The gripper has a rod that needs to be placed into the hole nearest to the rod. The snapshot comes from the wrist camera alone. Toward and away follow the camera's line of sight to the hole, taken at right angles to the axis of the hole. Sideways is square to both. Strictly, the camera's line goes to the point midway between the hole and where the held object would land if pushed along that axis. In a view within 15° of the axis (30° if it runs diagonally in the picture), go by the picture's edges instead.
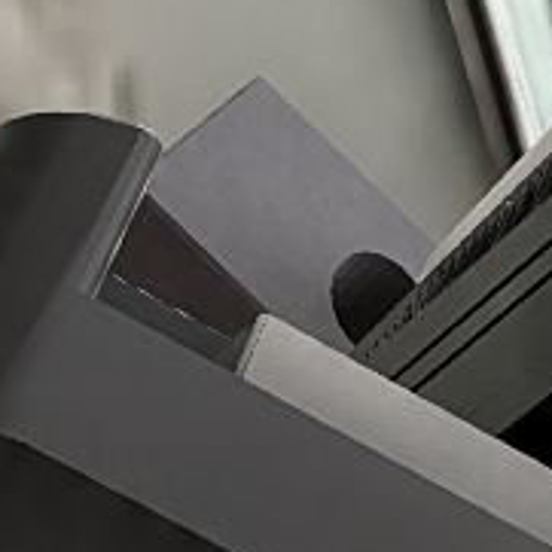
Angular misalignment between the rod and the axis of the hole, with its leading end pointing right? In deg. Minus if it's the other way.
0.5
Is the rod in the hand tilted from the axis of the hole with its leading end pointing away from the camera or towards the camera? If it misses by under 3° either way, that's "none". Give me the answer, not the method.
away
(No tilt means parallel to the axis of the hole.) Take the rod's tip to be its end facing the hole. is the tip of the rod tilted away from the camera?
yes
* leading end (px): (452, 283)
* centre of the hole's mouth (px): (380, 306)
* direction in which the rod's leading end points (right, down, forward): [-0.51, 0.62, 0.60]
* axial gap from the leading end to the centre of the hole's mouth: 6.6 mm
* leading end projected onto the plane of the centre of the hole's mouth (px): (406, 331)
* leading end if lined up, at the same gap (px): (427, 258)
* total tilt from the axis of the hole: 20.3°
